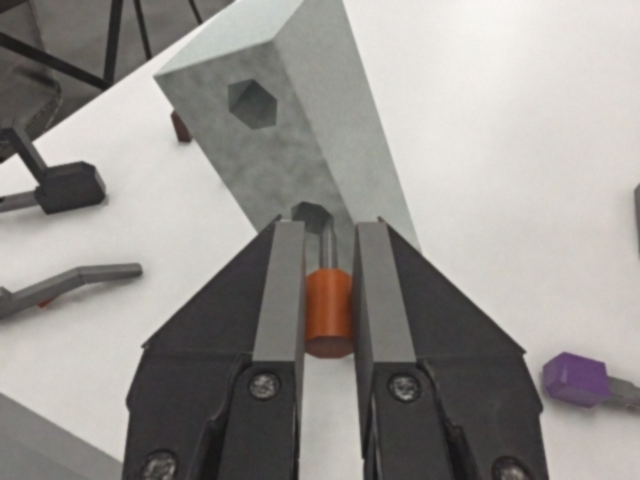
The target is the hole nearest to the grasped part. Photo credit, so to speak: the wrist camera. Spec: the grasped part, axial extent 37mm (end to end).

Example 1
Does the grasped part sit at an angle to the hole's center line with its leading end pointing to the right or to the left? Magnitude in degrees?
Left, 16°

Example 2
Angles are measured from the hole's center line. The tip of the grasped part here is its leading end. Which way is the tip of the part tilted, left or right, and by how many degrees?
Left, 16 degrees

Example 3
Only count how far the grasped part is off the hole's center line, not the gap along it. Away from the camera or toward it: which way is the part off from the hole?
toward

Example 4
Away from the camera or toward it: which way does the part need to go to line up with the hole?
away
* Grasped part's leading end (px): (328, 225)
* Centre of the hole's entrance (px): (312, 219)
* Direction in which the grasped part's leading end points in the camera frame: [0.00, -0.77, 0.64]
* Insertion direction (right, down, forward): [0.29, -0.74, 0.61]
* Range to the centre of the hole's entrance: 12.4 cm
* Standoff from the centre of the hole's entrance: 4.2 mm
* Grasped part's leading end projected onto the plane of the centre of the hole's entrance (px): (332, 215)
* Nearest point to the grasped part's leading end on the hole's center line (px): (308, 229)
